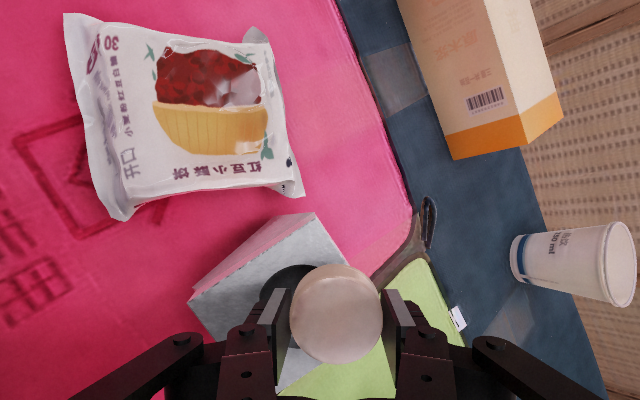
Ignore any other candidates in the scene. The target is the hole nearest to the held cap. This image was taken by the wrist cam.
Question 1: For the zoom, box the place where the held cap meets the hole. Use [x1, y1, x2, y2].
[220, 150, 470, 400]
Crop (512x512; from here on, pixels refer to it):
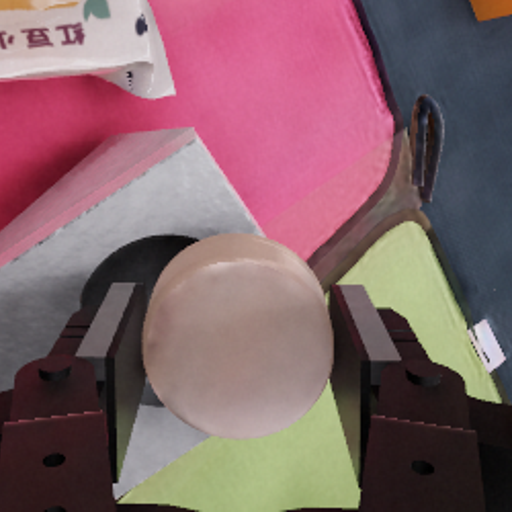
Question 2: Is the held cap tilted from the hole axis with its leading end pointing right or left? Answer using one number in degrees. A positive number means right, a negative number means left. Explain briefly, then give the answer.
Leading end at (237, 318)
10 mm back along its center line: (237, 338)
If it were straight, that would be at (243, 338)
The difference has a component of 6.0 px left
At about 4.7 px/mm, that's 6.0 / 4.7 = 1.3 mm
Its tail end leans asin(1.3 / 10) = 7° that way, so its leading end points right
Answer: 7
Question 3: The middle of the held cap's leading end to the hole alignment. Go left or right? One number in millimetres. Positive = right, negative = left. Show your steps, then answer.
Leading end at (237, 318), hole at (166, 321)
Gap along the axis ≈ 5.3 mm
Pushed straight in, it lands at (235, 309)
Its miss has a component of 69.5 px right
Scale that way ≈ 4.29 px/mm
Offset = 69.5 / 4.29 = 16.2 mm
Answer: -16.2
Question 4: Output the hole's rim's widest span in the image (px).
181
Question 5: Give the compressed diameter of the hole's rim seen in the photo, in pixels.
171
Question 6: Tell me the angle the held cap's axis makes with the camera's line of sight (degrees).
24
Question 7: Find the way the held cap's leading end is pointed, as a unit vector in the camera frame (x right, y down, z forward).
[0.06, -0.11, 0.99]
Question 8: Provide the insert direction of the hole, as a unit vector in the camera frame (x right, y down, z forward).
[-0.07, -0.11, 0.99]
